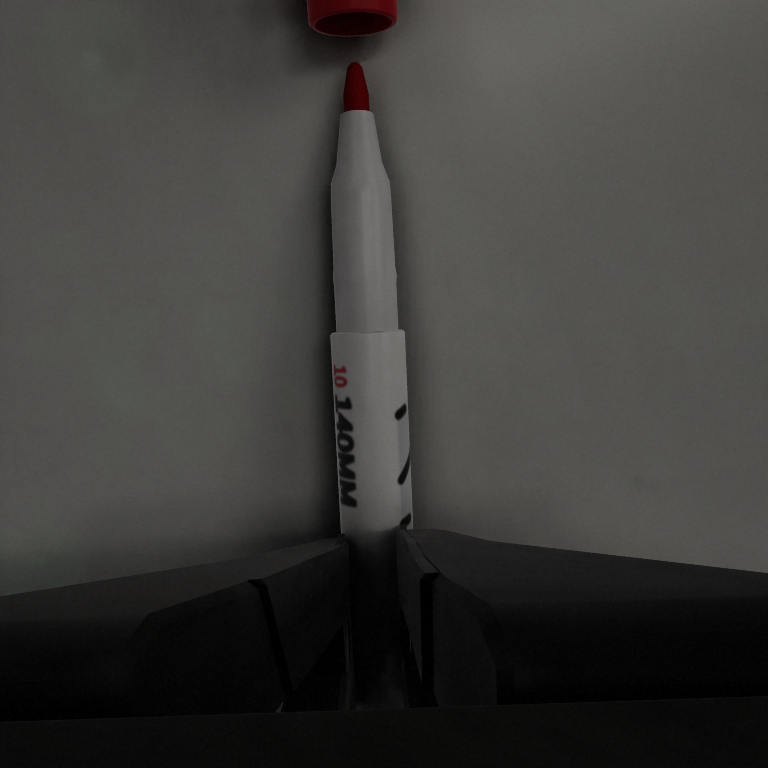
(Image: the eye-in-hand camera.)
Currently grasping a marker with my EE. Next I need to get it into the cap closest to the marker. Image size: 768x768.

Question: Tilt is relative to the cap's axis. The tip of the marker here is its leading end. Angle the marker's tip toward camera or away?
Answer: toward
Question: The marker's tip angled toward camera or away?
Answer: away
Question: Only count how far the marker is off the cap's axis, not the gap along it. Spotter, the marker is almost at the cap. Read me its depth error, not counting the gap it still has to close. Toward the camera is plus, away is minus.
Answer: -5.6 mm
